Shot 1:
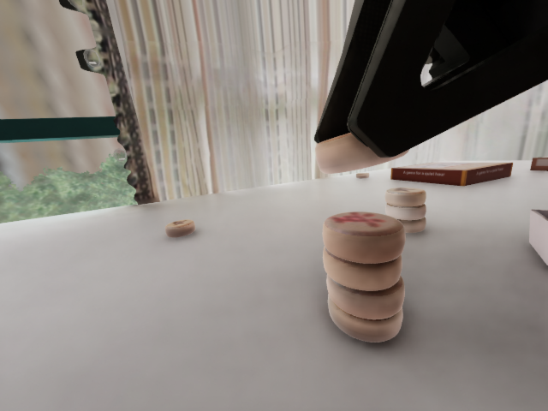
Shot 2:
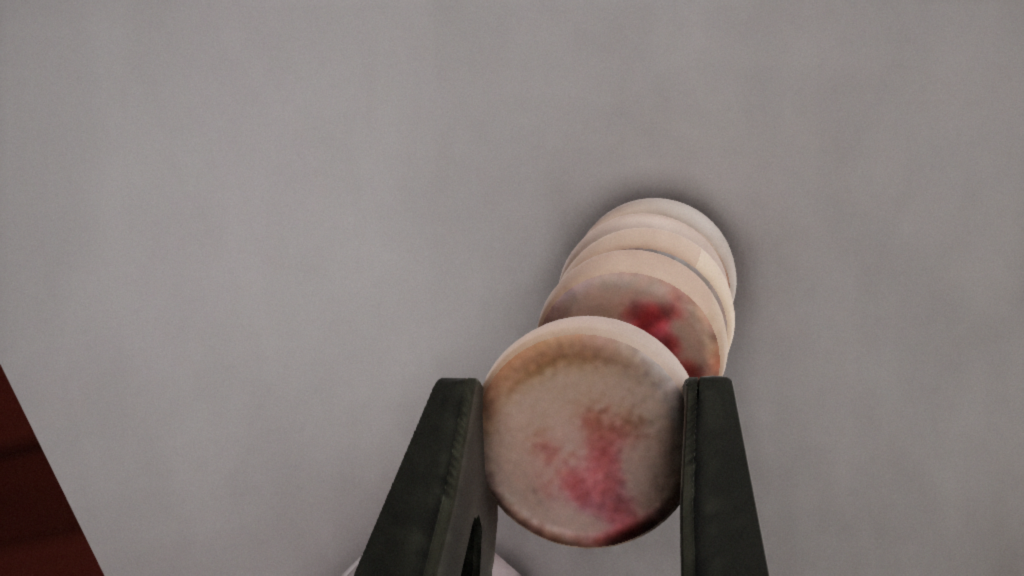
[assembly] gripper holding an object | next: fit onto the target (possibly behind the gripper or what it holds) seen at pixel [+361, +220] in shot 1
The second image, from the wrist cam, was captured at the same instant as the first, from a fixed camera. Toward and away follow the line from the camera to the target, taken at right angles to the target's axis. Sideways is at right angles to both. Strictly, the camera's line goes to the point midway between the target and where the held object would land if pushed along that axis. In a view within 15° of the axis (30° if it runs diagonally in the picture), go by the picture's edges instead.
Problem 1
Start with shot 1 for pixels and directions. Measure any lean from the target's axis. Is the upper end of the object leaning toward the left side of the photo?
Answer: Yes
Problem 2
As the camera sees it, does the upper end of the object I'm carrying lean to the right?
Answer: No
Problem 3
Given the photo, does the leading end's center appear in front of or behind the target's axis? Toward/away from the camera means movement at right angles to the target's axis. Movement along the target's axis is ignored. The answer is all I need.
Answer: In front
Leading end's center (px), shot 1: [361, 163]
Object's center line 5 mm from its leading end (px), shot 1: [358, 148]
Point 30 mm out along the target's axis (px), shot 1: [362, 130]
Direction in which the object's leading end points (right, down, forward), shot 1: [0.27, 0.94, 0.20]
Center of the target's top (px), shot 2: [626, 360]
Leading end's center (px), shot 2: [591, 418]
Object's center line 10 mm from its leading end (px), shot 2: [582, 443]
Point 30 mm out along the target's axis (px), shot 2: [596, 468]
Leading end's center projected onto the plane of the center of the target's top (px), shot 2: [612, 353]
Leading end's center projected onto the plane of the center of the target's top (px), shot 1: [361, 222]
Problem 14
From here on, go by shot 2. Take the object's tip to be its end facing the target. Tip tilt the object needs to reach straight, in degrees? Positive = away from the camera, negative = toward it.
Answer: -11°
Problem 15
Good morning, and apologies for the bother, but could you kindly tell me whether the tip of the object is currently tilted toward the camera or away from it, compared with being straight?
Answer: Away
